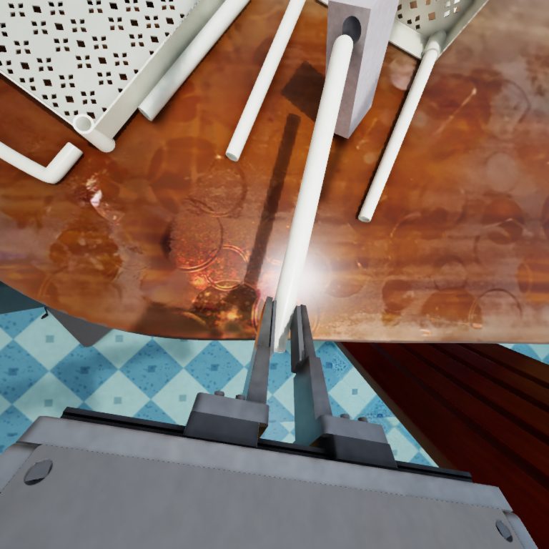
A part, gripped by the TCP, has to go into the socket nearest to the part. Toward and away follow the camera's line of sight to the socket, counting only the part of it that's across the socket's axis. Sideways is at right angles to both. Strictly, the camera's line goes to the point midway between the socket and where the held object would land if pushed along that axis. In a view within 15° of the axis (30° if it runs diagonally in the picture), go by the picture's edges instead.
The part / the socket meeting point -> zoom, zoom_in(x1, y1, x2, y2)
zoom_in(290, 0, 400, 110)
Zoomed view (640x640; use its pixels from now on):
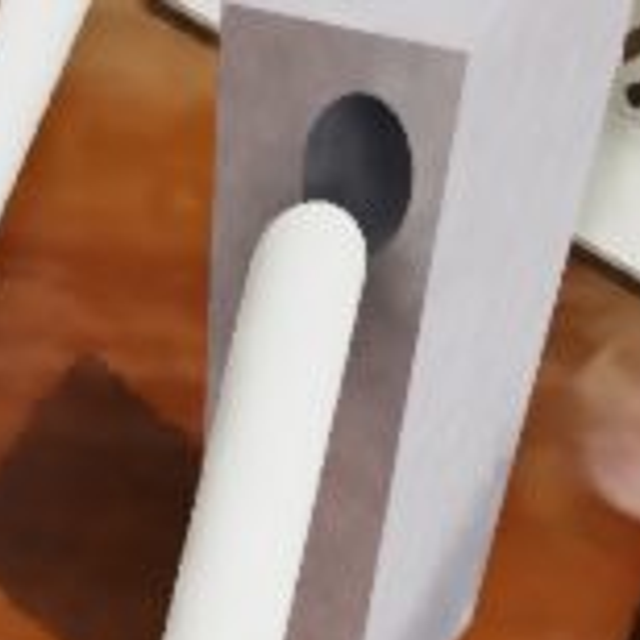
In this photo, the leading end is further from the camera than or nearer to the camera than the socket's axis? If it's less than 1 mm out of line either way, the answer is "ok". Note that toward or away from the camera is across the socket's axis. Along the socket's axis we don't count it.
Further
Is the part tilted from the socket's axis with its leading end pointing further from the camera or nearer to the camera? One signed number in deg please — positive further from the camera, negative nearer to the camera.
11
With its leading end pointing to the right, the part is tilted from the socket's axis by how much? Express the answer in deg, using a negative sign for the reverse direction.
-20
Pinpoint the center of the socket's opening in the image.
(355, 180)
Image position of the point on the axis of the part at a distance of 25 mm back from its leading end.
(270, 430)
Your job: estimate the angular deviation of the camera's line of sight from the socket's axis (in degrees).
39
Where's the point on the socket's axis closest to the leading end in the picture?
(317, 231)
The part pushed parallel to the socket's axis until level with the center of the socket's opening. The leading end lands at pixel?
(344, 221)
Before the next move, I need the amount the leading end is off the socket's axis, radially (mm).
5
